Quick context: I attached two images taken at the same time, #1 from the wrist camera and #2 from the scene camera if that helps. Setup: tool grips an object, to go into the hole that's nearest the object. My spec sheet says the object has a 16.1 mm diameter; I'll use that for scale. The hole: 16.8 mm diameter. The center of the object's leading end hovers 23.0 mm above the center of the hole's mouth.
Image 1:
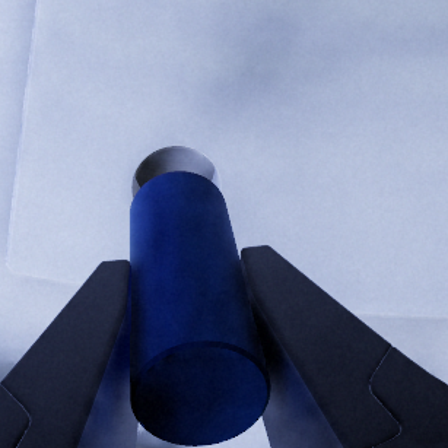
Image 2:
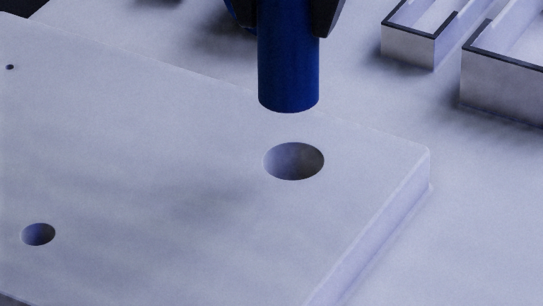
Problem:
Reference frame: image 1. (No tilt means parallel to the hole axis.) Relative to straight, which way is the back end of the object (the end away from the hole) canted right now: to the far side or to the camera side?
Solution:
Far side
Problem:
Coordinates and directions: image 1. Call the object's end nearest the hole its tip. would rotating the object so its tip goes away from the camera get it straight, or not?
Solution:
yes
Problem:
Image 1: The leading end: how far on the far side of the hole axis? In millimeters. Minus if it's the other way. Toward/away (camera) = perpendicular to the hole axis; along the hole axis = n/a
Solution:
-3.1
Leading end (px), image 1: [178, 213]
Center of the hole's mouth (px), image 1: [176, 187]
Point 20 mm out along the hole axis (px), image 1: [179, 224]
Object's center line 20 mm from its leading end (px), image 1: [185, 274]
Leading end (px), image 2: [288, 99]
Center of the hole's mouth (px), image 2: [293, 160]
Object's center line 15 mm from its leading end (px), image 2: [288, 48]
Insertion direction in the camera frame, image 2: [0.03, 0.79, 0.61]
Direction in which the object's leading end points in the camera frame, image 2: [0.01, 0.85, 0.52]
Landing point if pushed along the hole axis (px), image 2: [290, 167]
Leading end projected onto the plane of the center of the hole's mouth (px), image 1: [174, 172]
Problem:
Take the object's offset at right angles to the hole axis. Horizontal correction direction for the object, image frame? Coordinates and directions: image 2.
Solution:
right
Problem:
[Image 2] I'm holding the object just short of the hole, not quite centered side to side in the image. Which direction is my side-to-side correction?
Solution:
Rightward.
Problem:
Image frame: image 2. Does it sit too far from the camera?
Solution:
No.
